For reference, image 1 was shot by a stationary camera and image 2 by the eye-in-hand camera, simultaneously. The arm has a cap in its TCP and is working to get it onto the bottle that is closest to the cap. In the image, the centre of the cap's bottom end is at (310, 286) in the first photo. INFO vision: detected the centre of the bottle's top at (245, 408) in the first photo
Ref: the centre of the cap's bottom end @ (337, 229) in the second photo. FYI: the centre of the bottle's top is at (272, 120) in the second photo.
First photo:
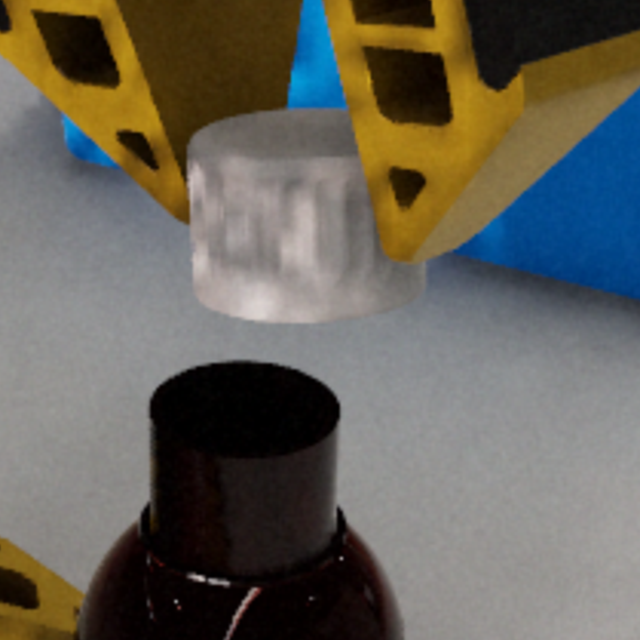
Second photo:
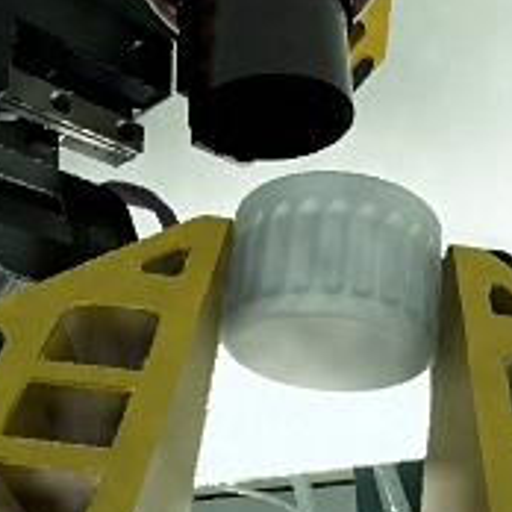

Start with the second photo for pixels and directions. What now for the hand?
Swing the cap's rear end 8.9 deg to the right and 6.6 deg further from the camera, pivoting on its leading end. Move the cap 8.6 mm to the left and 1.8 mm further from the camera. Then slide it straight on.
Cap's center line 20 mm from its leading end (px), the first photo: (304, 132)
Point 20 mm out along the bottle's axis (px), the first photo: (247, 273)
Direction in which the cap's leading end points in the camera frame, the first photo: [0.01, 0.91, 0.41]
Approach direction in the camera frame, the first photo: [-0.08, 0.82, 0.56]
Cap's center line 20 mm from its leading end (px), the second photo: (326, 357)
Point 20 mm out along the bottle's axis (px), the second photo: (279, 238)
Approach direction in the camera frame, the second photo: [-0.07, -0.91, 0.40]
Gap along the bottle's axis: 20.0 mm
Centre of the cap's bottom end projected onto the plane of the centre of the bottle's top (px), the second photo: (327, 110)
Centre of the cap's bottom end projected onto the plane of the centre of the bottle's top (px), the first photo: (306, 421)
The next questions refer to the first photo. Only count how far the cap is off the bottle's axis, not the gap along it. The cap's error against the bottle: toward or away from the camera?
Toward
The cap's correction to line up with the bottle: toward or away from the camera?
Away
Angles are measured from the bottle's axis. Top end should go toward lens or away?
toward
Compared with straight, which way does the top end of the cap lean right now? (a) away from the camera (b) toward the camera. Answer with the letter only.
a
